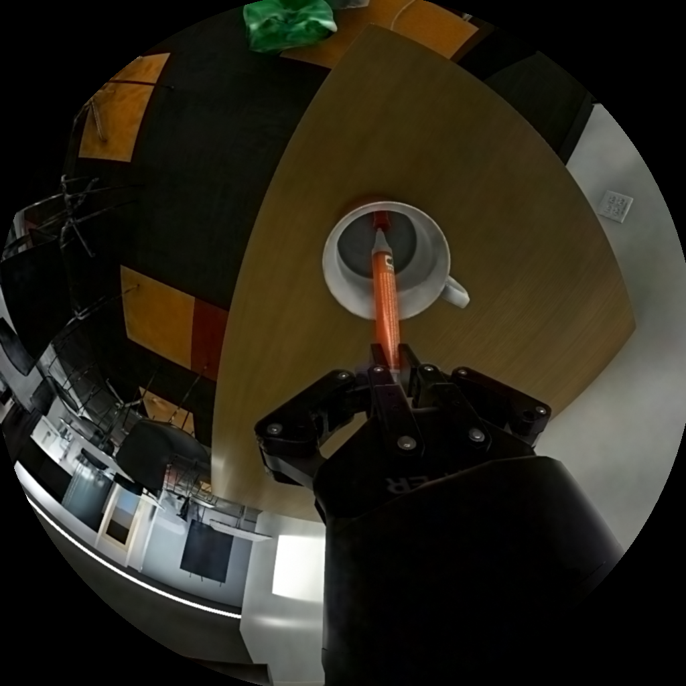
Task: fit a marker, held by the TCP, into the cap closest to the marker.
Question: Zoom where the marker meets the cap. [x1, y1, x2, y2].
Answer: [330, 180, 430, 280]
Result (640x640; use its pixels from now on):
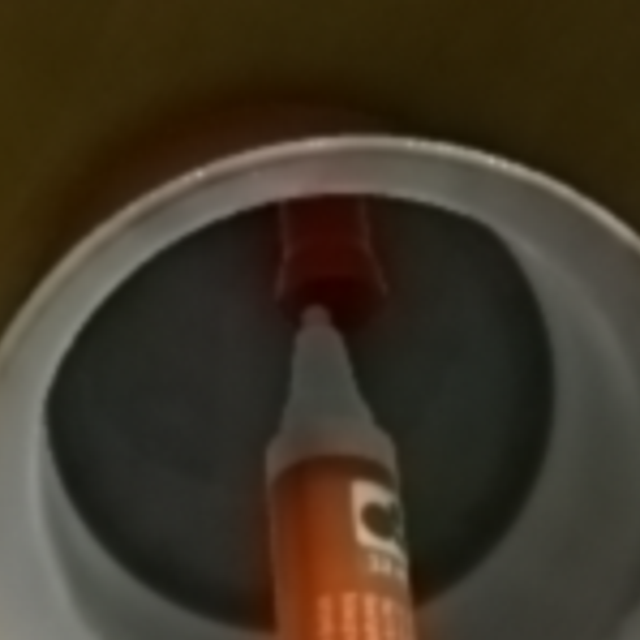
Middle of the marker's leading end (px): [315, 310]
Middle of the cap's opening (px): [332, 303]
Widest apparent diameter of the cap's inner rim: 90 px
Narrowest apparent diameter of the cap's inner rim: 56 px
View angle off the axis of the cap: 50.2°
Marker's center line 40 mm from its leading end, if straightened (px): [335, 556]
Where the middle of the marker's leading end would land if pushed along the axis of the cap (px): [312, 277]

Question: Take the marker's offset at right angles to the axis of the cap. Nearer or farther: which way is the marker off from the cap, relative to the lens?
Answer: Nearer

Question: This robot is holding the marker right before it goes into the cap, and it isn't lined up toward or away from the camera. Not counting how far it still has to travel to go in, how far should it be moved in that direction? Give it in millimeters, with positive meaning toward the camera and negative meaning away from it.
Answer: -6.2 mm

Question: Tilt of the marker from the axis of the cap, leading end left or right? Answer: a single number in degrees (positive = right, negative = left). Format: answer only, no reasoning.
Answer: -0.7
